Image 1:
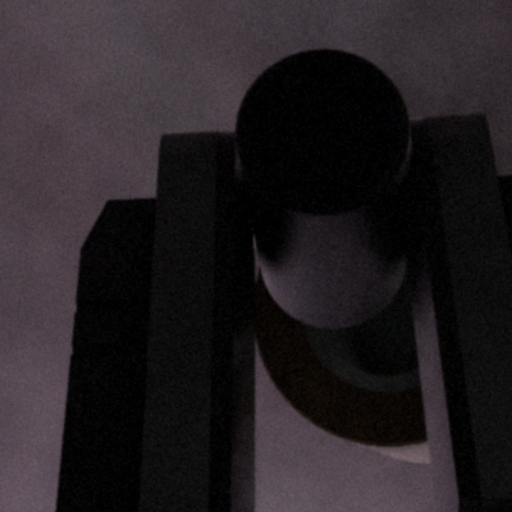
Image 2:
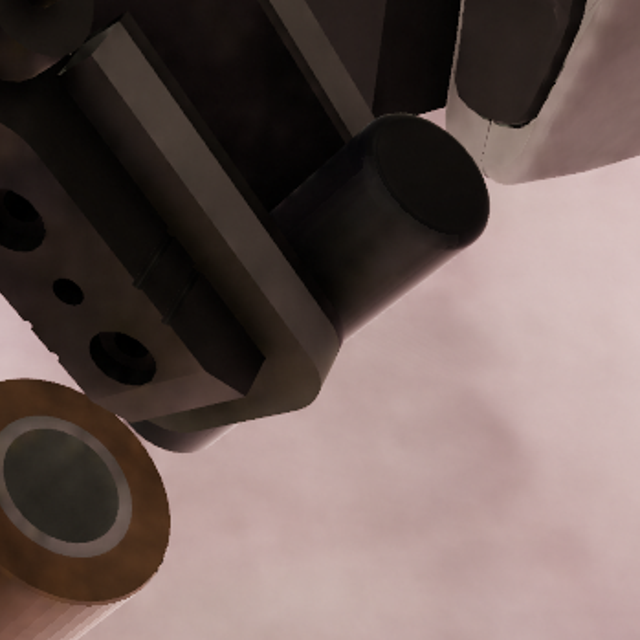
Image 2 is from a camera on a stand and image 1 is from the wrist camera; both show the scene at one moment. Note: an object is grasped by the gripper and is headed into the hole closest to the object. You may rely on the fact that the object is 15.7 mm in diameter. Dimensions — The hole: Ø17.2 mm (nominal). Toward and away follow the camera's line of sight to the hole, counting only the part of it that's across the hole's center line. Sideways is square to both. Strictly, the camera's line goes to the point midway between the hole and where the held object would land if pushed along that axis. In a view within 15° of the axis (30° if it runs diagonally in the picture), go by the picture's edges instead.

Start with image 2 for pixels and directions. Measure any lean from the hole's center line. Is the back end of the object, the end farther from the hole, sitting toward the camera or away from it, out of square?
Toward the camera

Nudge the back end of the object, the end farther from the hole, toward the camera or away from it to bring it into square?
Away from it

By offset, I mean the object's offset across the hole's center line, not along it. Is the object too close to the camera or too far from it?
Too far

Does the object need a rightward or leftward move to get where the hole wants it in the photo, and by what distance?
Leftward, 1 mm

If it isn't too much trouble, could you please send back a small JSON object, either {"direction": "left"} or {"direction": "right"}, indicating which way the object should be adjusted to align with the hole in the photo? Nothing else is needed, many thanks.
{"direction": "left"}
